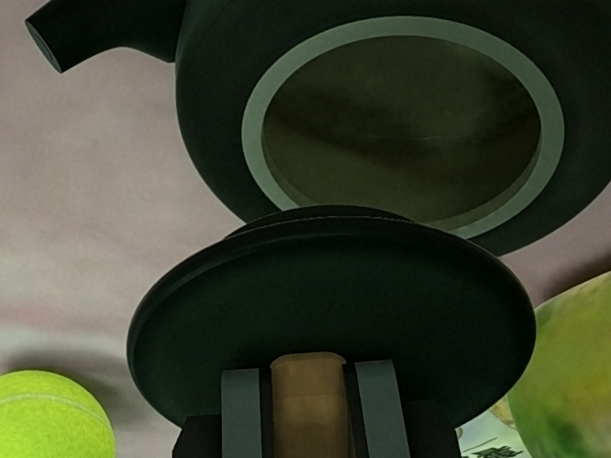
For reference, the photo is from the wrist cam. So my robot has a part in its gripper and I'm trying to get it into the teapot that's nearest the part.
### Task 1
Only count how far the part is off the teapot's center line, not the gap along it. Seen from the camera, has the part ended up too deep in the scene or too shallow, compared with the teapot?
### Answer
Too shallow
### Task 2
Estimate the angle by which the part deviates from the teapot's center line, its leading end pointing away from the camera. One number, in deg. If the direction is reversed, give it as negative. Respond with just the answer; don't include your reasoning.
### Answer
1
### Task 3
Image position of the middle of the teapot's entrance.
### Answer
[397, 149]
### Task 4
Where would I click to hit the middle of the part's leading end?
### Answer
[323, 295]
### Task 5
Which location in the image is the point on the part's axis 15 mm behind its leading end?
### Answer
[330, 375]
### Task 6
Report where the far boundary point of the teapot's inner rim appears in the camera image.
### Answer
[387, 238]
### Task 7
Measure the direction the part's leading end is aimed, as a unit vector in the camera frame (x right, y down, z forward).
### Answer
[-0.01, -0.80, 0.60]
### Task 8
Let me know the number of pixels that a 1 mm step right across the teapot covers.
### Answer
5.5
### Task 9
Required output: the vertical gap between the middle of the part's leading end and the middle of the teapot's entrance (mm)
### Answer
38
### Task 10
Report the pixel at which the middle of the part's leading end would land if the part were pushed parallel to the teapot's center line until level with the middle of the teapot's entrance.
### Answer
[340, 128]
